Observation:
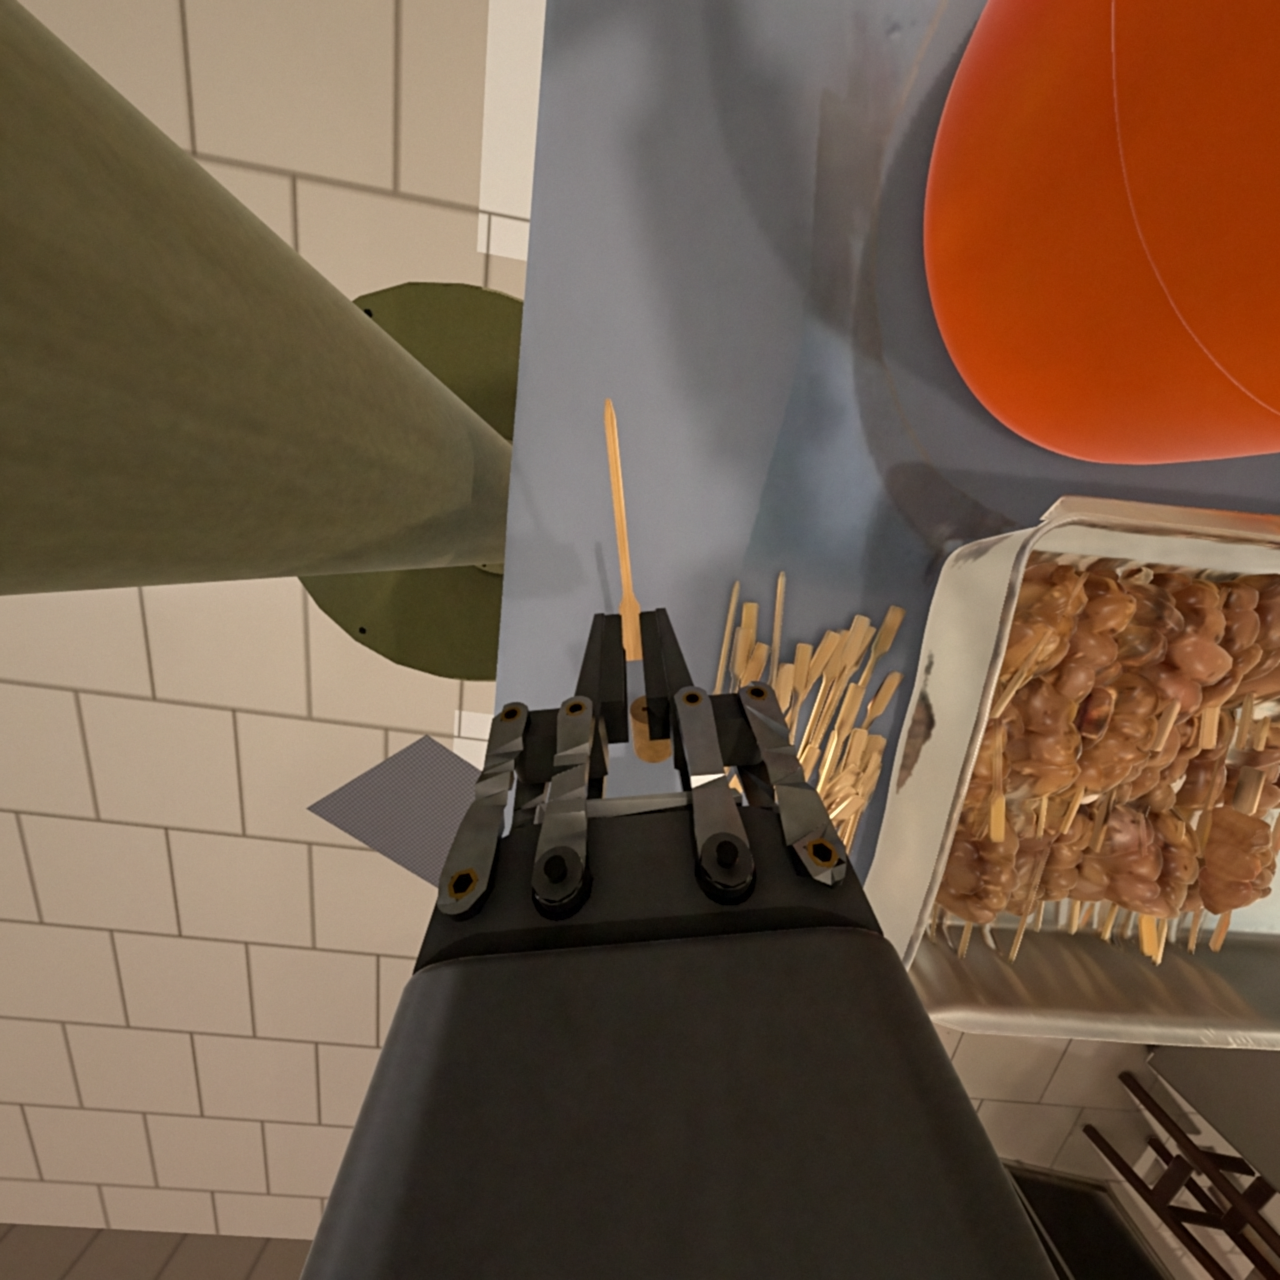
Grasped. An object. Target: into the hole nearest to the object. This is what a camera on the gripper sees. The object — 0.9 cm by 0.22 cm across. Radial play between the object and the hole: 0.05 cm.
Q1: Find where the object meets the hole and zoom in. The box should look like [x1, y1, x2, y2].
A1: [550, 590, 720, 760]
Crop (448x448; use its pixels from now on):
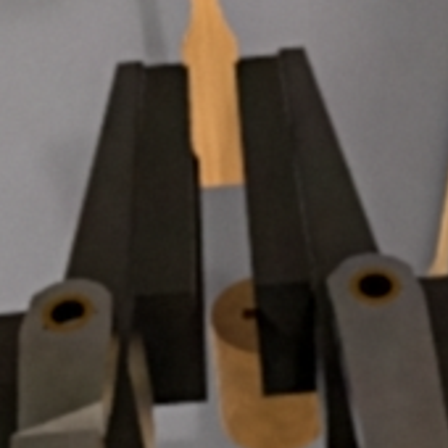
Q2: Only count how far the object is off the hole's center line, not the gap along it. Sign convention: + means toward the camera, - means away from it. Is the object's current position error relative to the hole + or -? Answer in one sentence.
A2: The error is -.
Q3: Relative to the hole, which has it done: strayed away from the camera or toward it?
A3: away
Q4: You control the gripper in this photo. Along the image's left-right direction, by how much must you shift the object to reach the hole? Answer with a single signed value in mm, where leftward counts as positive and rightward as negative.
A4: -6.1 mm
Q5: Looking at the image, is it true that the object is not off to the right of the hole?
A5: Yes
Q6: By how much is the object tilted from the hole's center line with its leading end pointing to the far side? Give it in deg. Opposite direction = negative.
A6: 0
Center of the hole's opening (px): (267, 312)
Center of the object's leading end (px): (223, 181)
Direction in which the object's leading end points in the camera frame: [0.08, 0.83, 0.55]
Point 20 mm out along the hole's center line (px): (261, 231)
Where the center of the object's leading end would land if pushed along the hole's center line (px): (234, 302)
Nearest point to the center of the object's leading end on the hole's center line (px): (258, 190)
